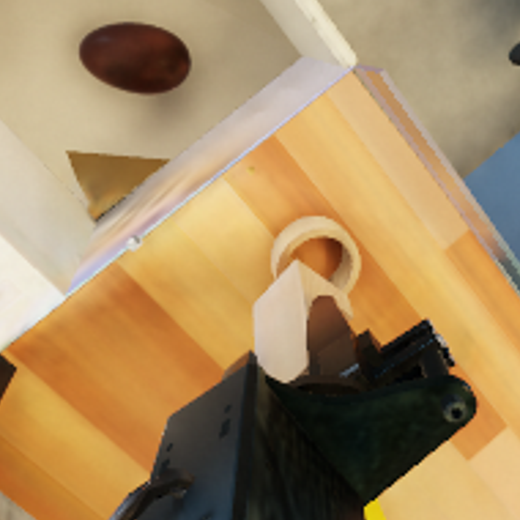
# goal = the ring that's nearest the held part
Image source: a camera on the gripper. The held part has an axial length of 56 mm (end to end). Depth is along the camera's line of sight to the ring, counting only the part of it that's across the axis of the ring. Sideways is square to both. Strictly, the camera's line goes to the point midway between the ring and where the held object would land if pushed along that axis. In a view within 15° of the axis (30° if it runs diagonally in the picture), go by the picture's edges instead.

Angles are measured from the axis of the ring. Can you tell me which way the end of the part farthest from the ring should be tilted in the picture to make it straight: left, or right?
Right
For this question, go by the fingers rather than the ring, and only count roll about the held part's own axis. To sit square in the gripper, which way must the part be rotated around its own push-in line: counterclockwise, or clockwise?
It must be rotated clockwise, by 13 degrees.
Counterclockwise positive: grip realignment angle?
-13°
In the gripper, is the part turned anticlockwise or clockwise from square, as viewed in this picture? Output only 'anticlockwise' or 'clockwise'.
anticlockwise
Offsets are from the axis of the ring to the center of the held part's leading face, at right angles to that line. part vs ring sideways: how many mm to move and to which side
13.1 mm, right
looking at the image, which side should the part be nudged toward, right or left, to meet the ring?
right
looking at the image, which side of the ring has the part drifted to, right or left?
left
